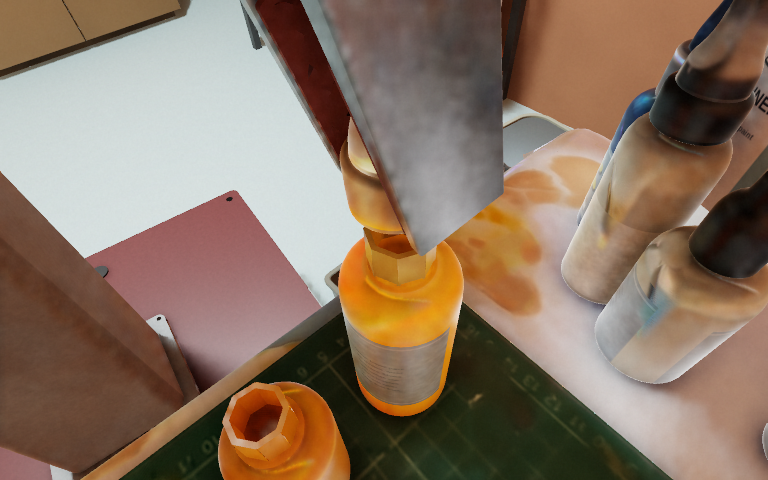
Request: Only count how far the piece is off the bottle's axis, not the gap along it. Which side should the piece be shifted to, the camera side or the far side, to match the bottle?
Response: The camera side, 4 mm.
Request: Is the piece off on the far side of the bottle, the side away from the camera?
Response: Yes
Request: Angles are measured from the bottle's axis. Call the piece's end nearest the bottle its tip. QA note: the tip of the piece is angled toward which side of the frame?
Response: Right
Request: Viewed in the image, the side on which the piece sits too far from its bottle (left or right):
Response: Left
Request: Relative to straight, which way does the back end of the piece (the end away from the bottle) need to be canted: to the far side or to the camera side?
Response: Far side
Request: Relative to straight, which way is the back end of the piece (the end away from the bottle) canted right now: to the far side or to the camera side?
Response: Camera side
